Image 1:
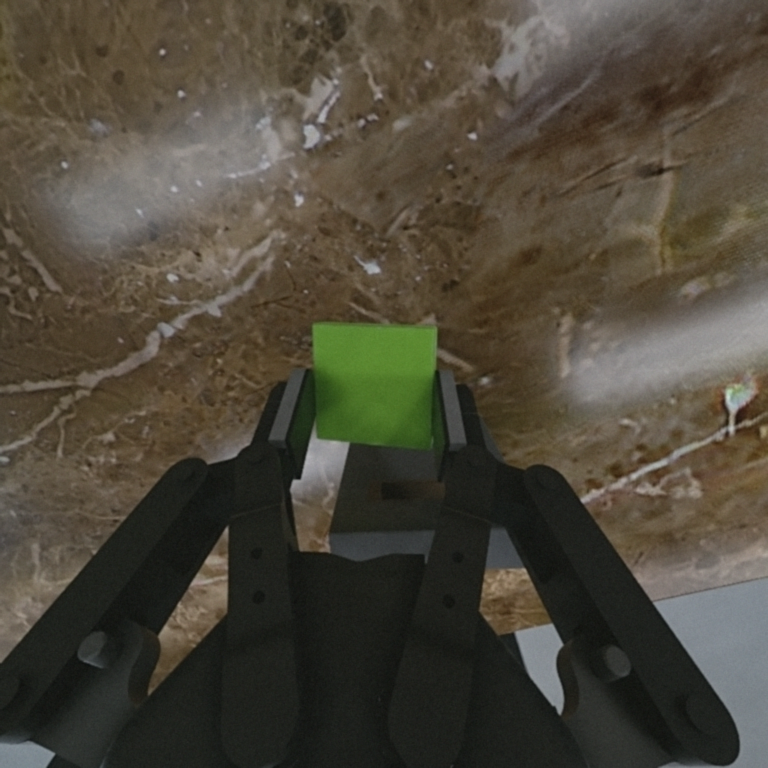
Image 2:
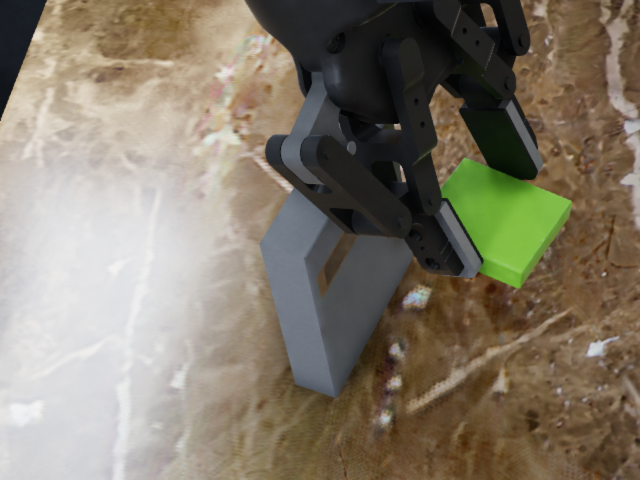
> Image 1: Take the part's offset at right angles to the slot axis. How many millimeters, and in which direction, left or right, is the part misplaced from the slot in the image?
26.4 mm, left

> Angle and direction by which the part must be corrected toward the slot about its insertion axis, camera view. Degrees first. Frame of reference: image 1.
10° counterclockwise

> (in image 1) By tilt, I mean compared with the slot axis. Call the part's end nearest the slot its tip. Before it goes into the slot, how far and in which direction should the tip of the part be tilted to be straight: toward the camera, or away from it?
6° away from the camera

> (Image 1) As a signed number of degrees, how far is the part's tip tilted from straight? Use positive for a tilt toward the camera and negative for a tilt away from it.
+6°

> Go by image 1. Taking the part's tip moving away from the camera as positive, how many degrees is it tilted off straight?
-6°

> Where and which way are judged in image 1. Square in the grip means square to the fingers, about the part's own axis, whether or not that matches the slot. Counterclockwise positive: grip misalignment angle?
-11°

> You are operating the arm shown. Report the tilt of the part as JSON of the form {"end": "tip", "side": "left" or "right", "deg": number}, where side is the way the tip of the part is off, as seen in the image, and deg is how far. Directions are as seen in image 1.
{"end": "tip", "side": "left", "deg": 4}

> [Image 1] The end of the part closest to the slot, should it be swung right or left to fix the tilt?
It should be swung right.

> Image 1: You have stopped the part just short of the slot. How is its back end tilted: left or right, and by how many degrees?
Right, 4°
